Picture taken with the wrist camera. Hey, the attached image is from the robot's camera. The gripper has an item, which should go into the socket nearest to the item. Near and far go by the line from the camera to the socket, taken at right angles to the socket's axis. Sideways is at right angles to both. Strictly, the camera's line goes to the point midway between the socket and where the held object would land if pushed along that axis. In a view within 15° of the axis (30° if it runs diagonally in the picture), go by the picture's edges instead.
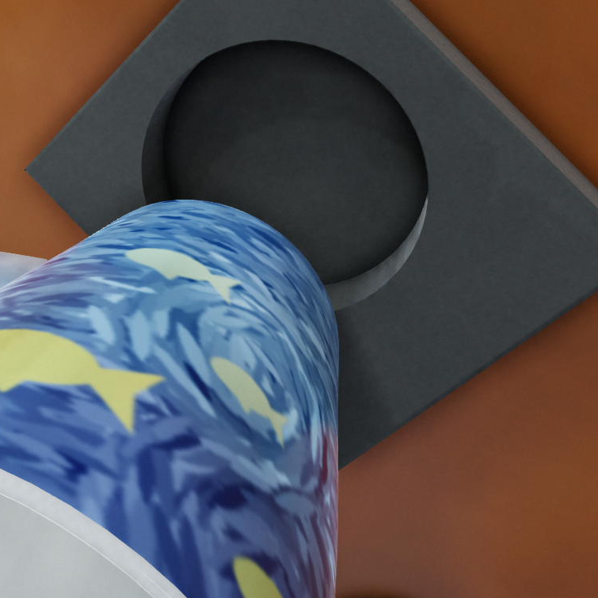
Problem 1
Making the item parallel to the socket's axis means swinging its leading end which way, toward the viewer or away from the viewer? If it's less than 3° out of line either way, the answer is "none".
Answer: away
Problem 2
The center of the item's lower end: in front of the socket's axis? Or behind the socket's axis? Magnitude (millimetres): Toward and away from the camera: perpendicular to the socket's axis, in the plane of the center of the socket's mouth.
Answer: 35.0 mm behind
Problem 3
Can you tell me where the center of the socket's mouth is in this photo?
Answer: [277, 183]
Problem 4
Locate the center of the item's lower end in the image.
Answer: [206, 318]
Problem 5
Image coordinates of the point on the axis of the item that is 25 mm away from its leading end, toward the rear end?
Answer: [172, 378]
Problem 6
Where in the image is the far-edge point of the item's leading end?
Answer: [155, 405]
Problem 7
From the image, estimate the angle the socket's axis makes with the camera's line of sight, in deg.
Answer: 22
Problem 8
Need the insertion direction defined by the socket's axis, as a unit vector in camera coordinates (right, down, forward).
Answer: [0.29, -0.24, 0.93]
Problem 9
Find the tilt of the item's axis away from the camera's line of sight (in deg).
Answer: 36
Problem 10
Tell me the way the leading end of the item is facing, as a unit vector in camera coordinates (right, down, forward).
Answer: [0.32, -0.30, 0.90]
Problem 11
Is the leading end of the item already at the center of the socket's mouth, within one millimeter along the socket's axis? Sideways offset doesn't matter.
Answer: no
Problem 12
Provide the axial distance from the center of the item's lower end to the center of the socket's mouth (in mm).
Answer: 12.5
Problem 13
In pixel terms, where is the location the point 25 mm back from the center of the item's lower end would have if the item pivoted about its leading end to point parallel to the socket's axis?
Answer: [175, 372]
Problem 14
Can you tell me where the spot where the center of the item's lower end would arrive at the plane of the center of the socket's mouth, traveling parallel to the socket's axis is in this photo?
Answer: [220, 295]
